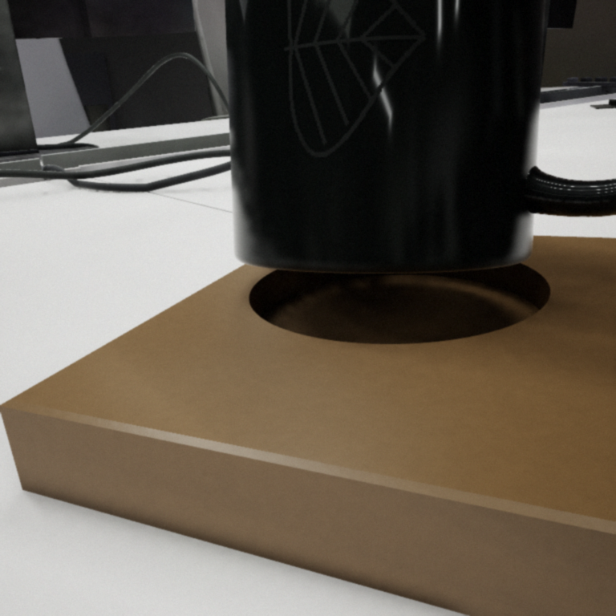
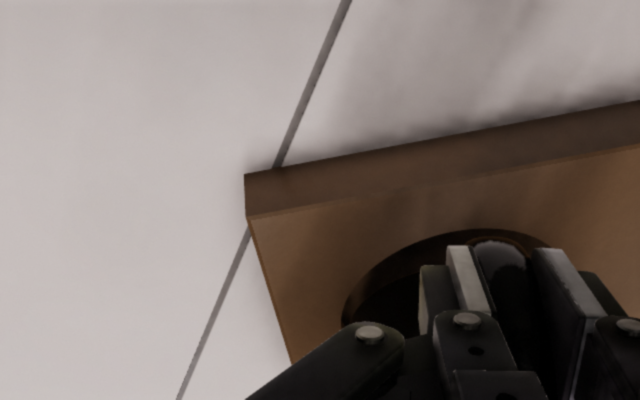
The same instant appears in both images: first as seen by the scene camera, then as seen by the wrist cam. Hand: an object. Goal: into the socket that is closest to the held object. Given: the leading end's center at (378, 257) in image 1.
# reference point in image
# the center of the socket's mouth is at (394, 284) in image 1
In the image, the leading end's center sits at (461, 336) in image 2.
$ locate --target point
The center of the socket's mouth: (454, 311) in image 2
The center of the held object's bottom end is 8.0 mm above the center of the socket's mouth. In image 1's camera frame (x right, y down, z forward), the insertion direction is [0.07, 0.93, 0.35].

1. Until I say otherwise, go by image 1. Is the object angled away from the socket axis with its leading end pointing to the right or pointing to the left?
left
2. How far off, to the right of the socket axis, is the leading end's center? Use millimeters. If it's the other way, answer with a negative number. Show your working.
Leading end at (378, 257), socket at (394, 284)
Gap along the axis ≈ 8.0 mm
Pushed straight in, it lands at (379, 283)
Its miss has a component of 14.4 px to the left
Scale that way ≈ 3.5 px/mm
Offset = 14.4 / 3.5 = 4.1 mm
So: -4.1
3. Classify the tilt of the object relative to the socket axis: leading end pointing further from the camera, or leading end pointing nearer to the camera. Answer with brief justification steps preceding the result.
If it were straight, the object would be seen about 74° from end-on
It's seen about 85° from end-on
Its back end leans 85 - 74 = 11° further from the camera, so its leading end points nearer to the camera
So: nearer
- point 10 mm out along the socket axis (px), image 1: (393, 250)
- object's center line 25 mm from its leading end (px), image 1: (379, 167)
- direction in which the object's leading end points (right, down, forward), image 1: [0.01, 0.98, 0.18]
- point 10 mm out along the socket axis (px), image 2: (462, 333)
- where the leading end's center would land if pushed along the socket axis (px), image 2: (455, 318)
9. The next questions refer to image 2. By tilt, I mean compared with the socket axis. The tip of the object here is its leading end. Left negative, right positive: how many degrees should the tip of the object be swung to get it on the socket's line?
-11°
